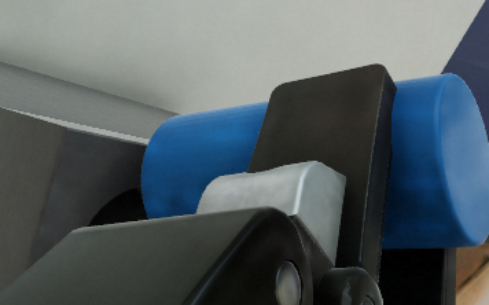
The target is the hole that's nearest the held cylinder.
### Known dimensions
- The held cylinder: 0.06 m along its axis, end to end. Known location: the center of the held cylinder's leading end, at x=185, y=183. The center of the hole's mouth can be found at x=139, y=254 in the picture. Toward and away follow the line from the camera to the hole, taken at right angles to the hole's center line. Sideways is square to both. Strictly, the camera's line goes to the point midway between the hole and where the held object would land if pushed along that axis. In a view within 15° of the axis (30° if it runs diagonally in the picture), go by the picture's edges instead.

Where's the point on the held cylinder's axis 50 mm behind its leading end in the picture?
x=411, y=162

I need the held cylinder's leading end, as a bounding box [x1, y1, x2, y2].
[138, 115, 226, 254]

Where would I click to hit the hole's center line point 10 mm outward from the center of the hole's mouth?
x=165, y=268

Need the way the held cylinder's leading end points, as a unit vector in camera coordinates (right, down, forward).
[-0.84, 0.18, 0.52]

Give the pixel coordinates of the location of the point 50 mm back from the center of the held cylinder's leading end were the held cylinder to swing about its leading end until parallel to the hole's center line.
x=371, y=245

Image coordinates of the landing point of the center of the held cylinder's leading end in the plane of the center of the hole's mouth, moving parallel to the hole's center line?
x=160, y=174

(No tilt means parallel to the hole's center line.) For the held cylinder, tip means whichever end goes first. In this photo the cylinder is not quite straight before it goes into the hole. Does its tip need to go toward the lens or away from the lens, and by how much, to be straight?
Away from the lens, 9°

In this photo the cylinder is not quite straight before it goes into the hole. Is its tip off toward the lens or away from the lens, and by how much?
Toward the lens, 9°

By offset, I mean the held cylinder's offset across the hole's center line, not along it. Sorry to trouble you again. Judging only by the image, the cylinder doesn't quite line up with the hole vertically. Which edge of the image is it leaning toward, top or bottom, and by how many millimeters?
Top, 17.2 mm

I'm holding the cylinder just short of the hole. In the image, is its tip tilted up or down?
Down
